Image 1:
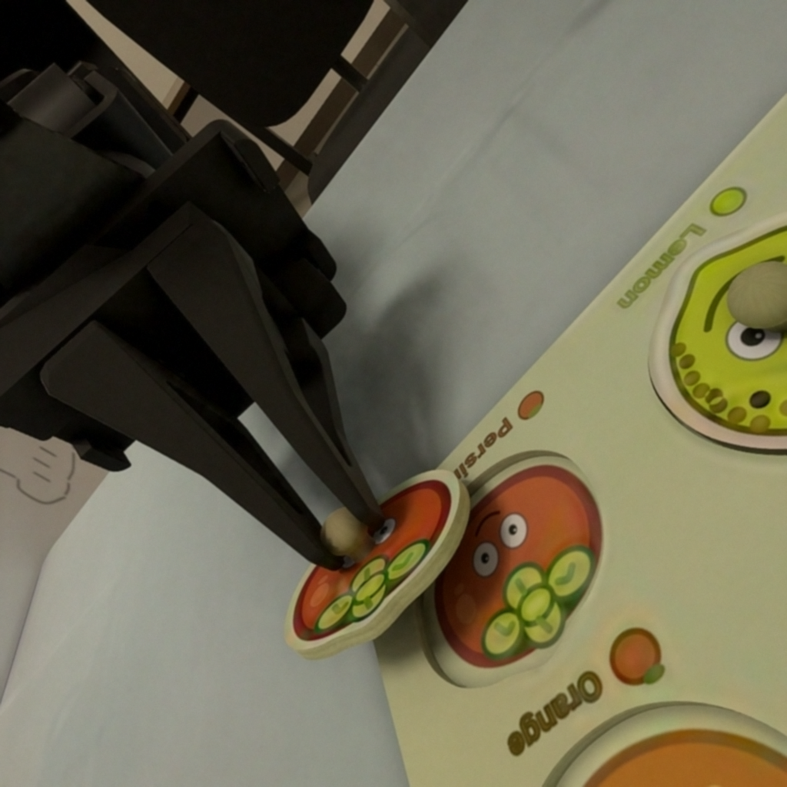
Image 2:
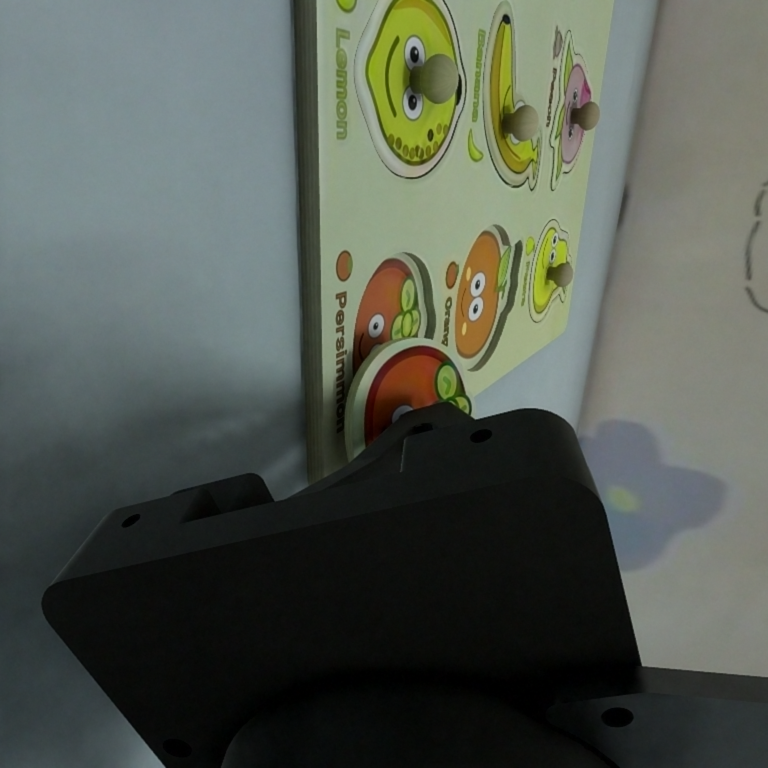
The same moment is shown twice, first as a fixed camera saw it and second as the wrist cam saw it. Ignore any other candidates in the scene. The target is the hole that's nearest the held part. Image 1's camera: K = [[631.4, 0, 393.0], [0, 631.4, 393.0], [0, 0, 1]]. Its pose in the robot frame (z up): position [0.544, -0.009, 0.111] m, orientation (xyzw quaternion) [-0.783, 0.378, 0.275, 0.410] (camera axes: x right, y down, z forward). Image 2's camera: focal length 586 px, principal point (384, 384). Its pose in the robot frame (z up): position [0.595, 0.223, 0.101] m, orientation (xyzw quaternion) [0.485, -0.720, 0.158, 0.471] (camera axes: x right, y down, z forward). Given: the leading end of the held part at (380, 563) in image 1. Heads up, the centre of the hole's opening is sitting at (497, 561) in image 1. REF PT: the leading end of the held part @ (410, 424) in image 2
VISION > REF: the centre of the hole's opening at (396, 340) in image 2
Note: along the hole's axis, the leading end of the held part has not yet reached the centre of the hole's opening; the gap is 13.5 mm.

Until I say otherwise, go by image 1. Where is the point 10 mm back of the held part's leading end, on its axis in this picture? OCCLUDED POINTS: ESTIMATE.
(351, 535)
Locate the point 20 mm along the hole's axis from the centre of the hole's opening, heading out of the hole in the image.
(432, 532)
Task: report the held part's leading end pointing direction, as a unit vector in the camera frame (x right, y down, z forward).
[0.65, 0.71, 0.26]
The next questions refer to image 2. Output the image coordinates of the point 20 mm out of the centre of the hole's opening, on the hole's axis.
(452, 353)
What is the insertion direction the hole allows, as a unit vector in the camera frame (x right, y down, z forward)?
[-0.83, -0.23, 0.51]
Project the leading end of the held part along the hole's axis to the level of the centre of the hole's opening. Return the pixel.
(373, 412)
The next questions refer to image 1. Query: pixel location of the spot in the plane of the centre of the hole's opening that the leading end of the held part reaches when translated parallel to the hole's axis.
(421, 580)
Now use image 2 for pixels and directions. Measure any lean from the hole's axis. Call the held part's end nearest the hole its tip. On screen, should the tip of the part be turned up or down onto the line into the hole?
up
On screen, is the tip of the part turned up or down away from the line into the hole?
down
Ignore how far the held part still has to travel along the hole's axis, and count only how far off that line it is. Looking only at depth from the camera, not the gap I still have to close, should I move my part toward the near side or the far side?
Toward the far side.
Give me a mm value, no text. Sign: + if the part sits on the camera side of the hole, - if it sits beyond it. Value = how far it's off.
1.9
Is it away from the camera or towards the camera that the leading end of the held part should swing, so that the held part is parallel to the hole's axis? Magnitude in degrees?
22° towards
